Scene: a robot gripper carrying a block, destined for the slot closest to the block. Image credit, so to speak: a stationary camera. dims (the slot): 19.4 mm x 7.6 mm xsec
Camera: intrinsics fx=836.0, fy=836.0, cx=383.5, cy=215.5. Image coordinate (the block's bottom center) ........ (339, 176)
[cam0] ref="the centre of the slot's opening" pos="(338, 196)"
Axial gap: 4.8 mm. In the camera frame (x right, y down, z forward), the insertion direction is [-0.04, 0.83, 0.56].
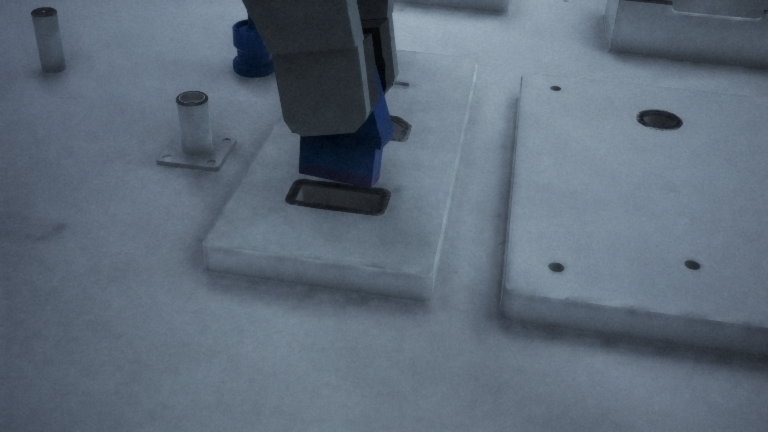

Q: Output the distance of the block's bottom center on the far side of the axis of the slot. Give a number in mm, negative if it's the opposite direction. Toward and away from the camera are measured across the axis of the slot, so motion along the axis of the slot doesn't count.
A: 1.5
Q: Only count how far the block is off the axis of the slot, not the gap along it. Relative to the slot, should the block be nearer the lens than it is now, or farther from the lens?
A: Nearer
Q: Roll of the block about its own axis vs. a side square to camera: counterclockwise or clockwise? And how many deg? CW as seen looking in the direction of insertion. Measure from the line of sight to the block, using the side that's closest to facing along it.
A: clockwise, 17°
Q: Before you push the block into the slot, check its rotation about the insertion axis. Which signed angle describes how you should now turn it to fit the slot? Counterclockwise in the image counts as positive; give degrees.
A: +8°
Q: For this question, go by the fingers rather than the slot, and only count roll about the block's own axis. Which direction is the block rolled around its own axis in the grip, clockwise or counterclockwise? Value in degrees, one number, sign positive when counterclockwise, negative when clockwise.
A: -5
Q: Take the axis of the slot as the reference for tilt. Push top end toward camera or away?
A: toward
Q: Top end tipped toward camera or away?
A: away
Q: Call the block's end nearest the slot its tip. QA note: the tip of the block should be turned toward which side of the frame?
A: Right
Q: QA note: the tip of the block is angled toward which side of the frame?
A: Left
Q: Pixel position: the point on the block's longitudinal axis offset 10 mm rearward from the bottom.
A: (342, 136)
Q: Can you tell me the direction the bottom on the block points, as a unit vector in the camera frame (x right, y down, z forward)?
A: [-0.10, 0.90, 0.42]
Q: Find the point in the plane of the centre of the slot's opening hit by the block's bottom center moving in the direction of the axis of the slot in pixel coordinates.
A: (338, 193)
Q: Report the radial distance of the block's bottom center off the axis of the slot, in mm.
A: 1.5 mm
